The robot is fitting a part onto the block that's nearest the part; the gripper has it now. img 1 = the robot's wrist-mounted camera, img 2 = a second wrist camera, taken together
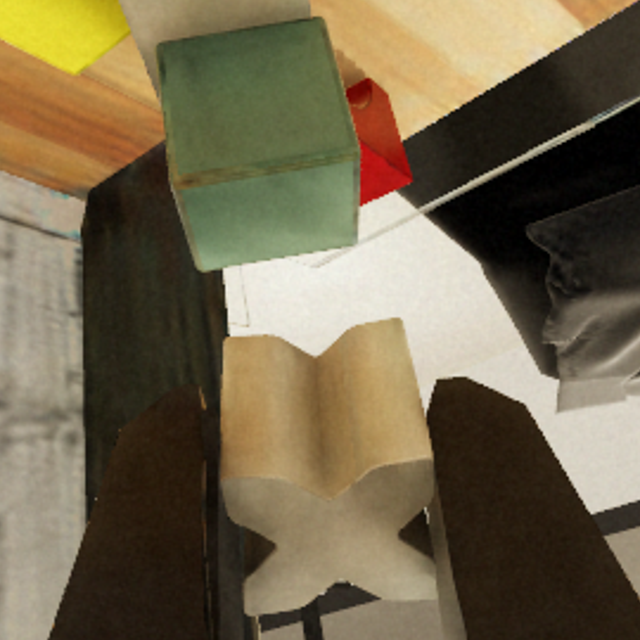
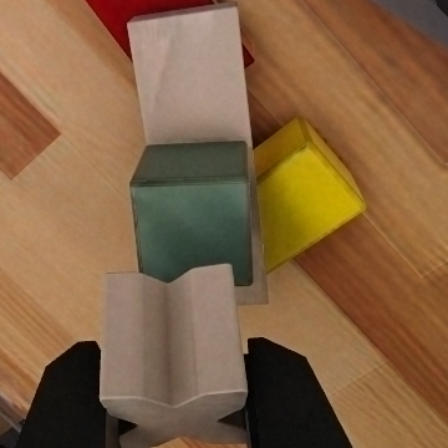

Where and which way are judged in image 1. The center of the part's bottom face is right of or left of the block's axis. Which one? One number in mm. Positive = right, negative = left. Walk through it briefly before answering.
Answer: Leading end at (320, 393), block at (273, 219)
Gap along the axis ≈ 29.0 mm
Pushed straight on, it lands at (287, 217)
Its miss has a component of 13.9 px right
Scale that way ≈ 6.22 px/mm
Offset = 13.9 / 6.22 = 2.2 mm
=> 2.2
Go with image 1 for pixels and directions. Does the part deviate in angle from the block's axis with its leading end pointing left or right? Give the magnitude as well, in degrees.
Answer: Right, 4 degrees
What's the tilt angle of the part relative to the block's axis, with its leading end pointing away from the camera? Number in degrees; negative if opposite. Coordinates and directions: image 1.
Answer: 28
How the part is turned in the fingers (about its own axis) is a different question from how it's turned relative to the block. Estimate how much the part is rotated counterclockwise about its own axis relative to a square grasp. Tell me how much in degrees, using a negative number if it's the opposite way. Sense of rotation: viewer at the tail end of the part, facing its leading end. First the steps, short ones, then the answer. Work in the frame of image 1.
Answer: Across its leading end, its midline runs from (234, 401) to (406, 384)
Square in the fingers, that would run from (234, 401) to (406, 385)
So it's rolled about 0°
=> 0
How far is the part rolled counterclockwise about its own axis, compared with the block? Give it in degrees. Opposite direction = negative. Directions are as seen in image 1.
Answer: 0
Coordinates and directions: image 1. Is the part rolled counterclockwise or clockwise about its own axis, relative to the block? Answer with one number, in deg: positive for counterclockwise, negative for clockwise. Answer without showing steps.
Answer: 0
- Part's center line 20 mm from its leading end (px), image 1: (331, 510)
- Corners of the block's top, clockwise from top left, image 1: (168, 185), (363, 153), (360, 248), (197, 276)
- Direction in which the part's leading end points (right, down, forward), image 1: [-0.01, -0.46, 0.89]
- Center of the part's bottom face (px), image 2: (172, 300)
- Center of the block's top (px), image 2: (191, 235)
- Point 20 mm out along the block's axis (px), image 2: (186, 278)
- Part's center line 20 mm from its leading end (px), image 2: (177, 398)
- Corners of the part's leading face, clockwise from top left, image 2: (102, 271), (231, 261), (234, 326), (122, 333)
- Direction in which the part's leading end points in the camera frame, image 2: [0.01, -0.72, 0.69]
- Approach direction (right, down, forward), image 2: [0.16, -0.33, 0.93]
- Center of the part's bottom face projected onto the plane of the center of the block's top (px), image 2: (182, 235)
